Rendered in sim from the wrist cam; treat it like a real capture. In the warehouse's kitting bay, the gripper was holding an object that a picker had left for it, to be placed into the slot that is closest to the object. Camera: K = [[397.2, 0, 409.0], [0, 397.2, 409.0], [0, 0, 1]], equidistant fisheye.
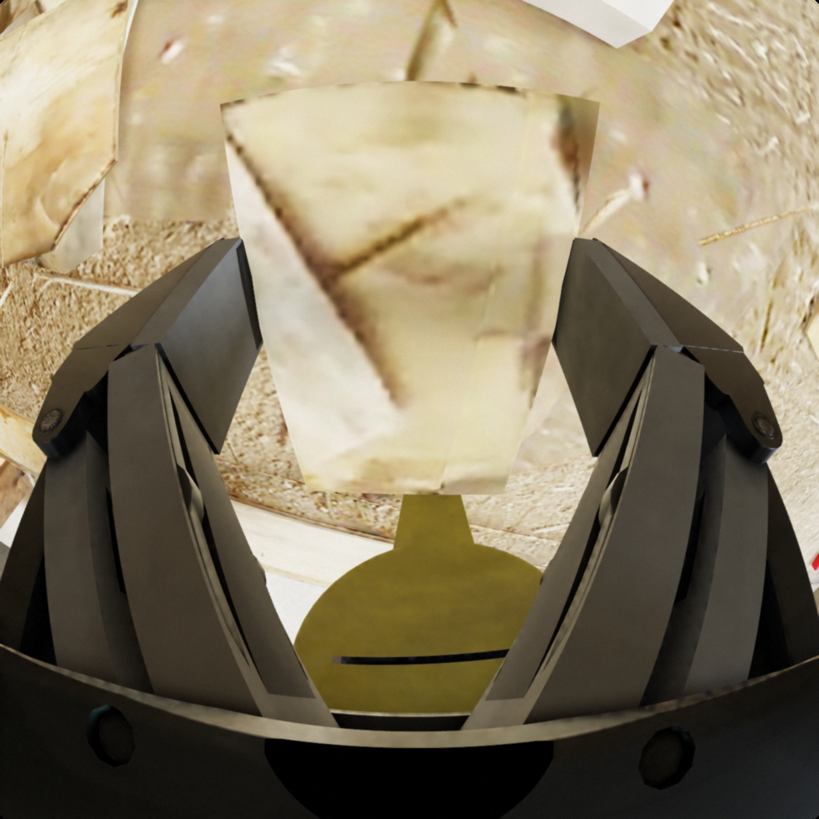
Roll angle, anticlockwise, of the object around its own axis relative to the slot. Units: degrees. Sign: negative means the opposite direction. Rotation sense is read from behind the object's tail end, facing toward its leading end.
1

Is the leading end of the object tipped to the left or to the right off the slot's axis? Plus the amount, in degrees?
left, 8 degrees

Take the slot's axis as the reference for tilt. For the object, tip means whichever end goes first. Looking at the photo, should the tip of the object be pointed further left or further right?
It should be pointed further right.

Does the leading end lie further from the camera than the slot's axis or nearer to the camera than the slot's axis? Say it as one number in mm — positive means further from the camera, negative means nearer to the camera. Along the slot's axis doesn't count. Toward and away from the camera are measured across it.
36.9

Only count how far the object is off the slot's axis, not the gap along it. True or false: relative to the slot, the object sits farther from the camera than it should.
True

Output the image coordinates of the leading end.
(405, 492)

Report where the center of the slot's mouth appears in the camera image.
(436, 659)

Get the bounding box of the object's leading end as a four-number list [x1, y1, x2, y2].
[307, 487, 503, 494]

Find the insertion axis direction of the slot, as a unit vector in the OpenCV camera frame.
[0.12, 0.82, 0.55]

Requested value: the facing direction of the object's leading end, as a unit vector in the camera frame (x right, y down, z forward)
[-0.02, 0.83, 0.56]

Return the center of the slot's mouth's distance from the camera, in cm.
14.2 cm

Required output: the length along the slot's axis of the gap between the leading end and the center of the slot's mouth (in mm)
46.6 mm

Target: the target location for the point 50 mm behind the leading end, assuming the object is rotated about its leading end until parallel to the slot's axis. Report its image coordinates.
(378, 342)

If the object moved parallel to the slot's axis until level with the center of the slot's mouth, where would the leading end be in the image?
(421, 573)
